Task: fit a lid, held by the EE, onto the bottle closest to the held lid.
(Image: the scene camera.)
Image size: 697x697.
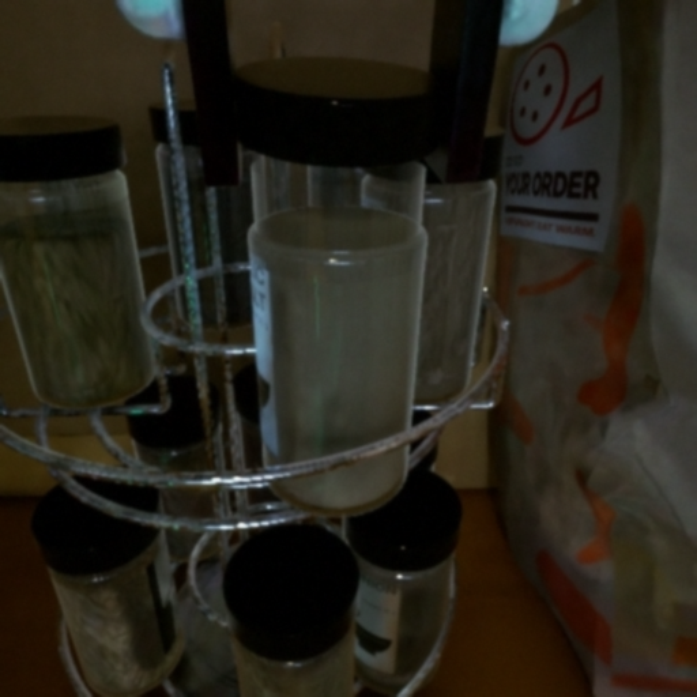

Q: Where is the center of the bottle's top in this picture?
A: [337, 225]
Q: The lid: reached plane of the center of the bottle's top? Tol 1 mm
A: No
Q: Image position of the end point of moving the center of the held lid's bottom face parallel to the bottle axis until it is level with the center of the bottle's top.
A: [336, 225]
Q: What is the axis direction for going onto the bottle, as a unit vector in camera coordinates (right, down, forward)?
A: [-0.01, 0.88, 0.48]
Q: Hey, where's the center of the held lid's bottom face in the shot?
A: [337, 135]
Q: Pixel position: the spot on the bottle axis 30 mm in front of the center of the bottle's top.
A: [338, 88]
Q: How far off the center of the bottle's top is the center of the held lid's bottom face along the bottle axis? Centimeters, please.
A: 2.05 cm
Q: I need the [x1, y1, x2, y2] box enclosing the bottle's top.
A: [249, 203, 424, 255]
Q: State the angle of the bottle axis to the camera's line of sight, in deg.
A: 73
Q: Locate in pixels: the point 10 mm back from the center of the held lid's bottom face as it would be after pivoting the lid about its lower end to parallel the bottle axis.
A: [337, 85]
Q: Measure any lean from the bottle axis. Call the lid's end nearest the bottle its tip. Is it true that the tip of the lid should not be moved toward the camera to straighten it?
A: No
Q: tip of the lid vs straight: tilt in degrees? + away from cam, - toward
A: +7°
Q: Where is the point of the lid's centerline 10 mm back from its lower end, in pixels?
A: [338, 86]
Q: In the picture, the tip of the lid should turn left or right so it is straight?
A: right
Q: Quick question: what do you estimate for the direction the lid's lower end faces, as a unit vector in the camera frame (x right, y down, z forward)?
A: [-0.05, 0.81, 0.58]
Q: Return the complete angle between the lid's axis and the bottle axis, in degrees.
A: 7
